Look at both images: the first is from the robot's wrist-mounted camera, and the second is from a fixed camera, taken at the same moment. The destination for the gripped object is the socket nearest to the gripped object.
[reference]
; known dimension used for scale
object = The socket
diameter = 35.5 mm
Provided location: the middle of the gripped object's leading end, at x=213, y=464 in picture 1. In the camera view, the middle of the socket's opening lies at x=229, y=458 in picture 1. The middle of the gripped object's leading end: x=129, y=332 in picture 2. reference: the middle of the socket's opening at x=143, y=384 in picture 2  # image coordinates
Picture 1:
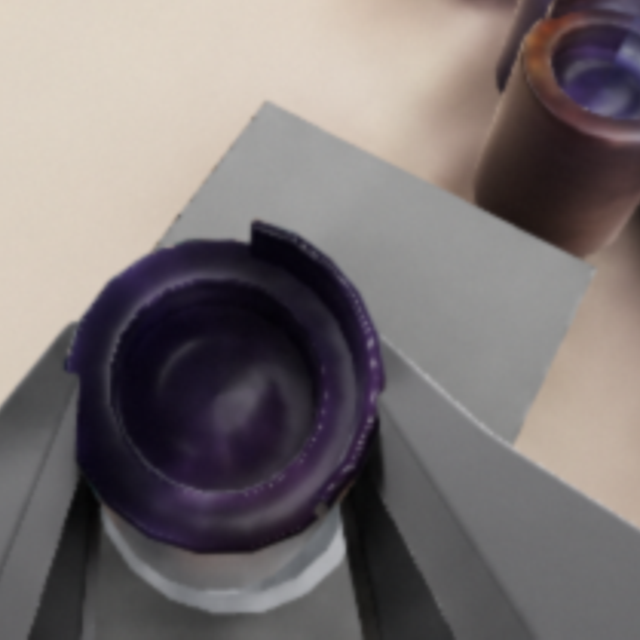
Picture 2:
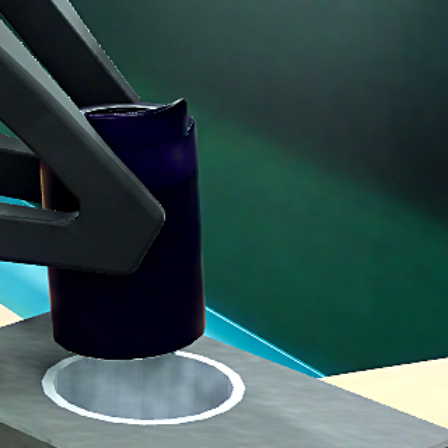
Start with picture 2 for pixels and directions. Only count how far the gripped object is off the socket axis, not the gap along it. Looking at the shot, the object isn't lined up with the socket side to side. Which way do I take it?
Right
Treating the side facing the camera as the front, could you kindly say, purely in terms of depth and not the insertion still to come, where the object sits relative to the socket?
Behind it
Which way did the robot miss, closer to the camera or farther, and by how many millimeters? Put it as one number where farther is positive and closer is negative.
+2.8 mm
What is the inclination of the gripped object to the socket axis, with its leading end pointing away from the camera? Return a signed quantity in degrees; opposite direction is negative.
1
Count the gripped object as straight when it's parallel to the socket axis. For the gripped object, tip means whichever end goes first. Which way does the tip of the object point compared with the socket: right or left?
Right
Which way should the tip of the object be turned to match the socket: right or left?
Left
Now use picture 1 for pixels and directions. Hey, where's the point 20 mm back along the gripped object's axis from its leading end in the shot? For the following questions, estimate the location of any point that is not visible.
x=215, y=432
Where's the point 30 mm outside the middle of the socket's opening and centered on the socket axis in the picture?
x=227, y=389
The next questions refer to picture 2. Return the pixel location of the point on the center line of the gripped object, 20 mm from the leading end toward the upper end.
x=123, y=237
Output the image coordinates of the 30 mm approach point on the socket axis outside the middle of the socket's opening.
x=147, y=241
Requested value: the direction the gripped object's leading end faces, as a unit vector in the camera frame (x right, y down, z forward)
[0.07, 0.94, 0.35]
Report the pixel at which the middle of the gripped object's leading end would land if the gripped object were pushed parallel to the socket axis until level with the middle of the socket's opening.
x=127, y=378
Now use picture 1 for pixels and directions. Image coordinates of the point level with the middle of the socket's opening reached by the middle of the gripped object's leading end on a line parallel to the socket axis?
x=215, y=483
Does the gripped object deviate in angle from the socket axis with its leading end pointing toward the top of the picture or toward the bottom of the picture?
up
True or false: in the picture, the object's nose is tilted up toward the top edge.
True
